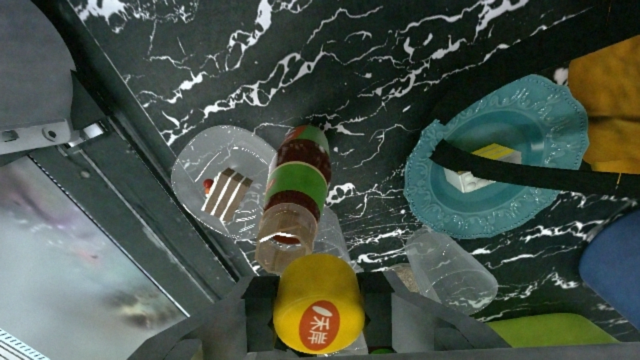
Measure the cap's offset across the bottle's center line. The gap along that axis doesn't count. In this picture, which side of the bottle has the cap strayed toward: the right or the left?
It has strayed toward the right.
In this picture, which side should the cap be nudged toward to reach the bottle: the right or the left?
It should be nudged toward the left.
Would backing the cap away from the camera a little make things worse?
Yes
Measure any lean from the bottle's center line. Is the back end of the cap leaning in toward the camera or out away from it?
toward
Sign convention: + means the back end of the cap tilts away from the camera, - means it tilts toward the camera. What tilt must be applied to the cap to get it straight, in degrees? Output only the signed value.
+5
